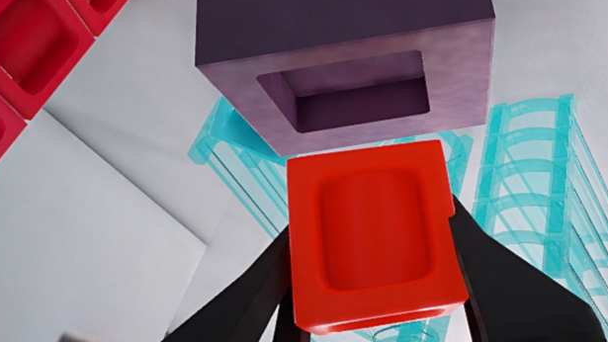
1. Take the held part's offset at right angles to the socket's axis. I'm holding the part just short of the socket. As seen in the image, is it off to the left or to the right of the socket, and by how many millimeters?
To the right, 2.2 mm

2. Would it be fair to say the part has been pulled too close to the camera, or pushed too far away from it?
pushed

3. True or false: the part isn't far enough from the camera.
False
